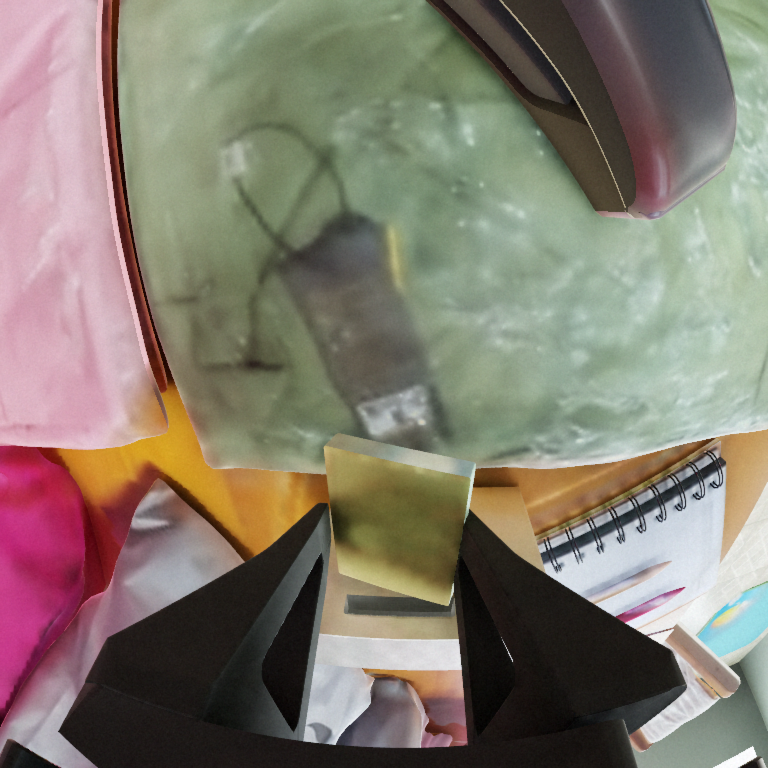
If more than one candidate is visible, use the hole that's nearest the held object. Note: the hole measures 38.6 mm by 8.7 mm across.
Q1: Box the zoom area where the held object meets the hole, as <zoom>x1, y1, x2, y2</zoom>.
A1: <zoom>280, 420, 520, 660</zoom>
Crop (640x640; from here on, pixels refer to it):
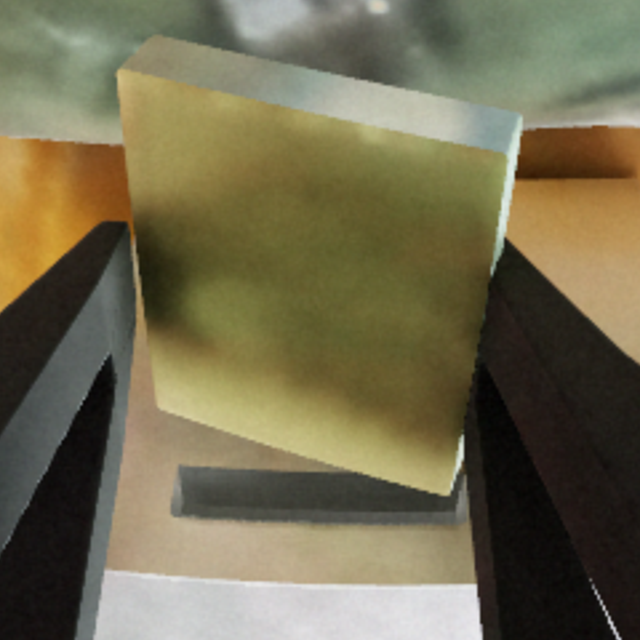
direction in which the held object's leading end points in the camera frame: [0.00, 0.92, 0.40]
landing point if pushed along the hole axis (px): (306, 503)
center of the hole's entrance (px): (319, 498)
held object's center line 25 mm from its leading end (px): (311, 293)
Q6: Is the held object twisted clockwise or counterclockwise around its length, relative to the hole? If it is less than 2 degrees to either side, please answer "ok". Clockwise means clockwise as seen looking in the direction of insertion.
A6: clockwise
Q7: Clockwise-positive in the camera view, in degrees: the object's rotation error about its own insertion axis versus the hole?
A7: 18.9°
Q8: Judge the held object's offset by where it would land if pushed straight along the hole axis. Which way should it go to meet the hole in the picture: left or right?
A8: Right
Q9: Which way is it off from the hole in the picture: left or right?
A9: Left
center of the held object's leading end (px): (307, 435)
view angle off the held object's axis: 37.7 degrees
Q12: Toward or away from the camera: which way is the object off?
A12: Toward the camera
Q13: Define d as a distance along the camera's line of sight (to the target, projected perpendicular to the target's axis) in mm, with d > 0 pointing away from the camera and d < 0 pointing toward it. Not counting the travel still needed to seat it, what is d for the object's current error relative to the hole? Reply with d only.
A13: -1
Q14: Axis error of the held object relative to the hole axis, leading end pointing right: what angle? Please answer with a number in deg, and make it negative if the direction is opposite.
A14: -0.4
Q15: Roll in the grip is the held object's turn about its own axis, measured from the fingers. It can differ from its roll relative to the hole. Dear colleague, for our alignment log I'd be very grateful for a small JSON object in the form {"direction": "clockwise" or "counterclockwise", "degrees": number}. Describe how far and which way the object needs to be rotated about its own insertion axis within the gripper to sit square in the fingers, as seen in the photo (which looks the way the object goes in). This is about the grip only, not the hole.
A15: {"direction": "counterclockwise", "degrees": 20.8}
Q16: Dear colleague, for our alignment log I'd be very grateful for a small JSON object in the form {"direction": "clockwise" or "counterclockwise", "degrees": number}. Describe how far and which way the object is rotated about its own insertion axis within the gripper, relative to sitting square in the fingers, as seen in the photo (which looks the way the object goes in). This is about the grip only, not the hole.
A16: {"direction": "clockwise", "degrees": 20.8}
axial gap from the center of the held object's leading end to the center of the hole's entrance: 16 mm
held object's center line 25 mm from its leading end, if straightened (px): (309, 297)
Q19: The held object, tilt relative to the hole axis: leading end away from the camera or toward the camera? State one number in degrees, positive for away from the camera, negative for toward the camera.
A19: -1.5
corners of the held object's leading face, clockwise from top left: (182, 370), (465, 453), (447, 501), (154, 411)
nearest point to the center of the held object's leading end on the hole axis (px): (321, 430)
